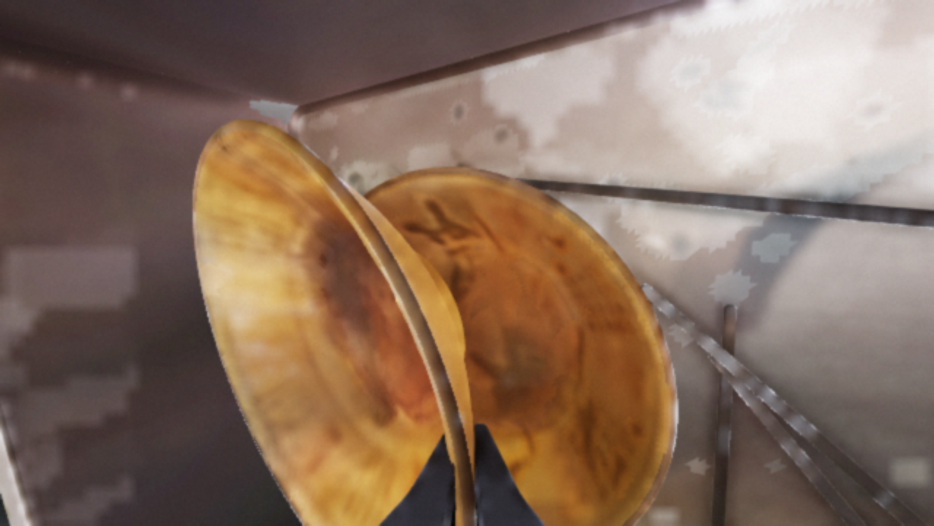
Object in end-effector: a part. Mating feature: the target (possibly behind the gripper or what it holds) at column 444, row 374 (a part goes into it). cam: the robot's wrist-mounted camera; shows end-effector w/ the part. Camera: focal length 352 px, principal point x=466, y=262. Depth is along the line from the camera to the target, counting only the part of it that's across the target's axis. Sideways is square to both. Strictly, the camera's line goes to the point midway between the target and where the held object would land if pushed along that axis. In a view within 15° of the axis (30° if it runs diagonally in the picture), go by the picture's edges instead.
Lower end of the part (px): x=404, y=320
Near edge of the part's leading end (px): x=446, y=284
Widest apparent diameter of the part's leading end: 160 px
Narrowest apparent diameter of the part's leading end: 94 px
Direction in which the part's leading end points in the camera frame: [0.63, -0.24, 0.74]
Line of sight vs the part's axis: 55°
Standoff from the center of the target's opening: 11.4 mm
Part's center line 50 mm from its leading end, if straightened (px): x=319, y=362
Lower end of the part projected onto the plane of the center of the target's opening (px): x=418, y=313
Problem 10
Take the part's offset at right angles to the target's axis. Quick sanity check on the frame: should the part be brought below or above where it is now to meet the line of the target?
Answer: Below
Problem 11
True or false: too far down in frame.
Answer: False
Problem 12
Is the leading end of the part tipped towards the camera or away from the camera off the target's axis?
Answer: Towards
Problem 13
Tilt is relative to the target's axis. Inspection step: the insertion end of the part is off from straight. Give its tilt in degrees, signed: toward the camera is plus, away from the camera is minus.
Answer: 13°
